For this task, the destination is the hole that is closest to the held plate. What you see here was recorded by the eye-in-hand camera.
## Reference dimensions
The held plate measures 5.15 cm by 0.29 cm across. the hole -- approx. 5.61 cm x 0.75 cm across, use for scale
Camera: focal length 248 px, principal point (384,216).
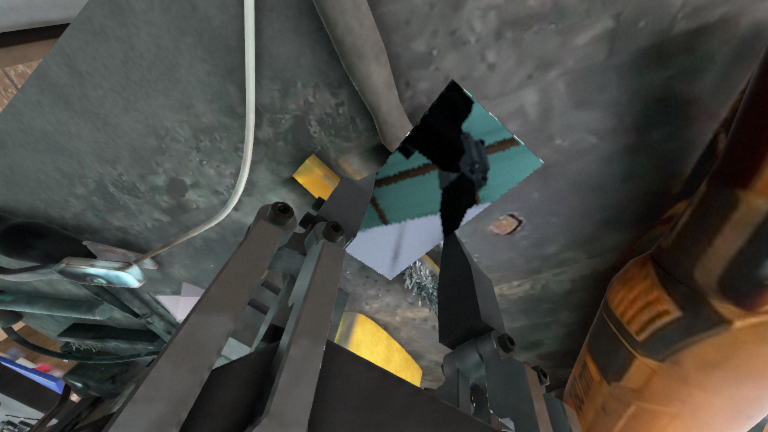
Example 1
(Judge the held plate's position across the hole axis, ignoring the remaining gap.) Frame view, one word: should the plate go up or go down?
up
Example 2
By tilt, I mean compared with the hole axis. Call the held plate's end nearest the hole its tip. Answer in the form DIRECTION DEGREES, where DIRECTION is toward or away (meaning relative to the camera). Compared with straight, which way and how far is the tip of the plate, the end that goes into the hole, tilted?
away 7
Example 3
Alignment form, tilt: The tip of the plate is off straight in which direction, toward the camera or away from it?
The tip is off straight by 7° away from the camera.
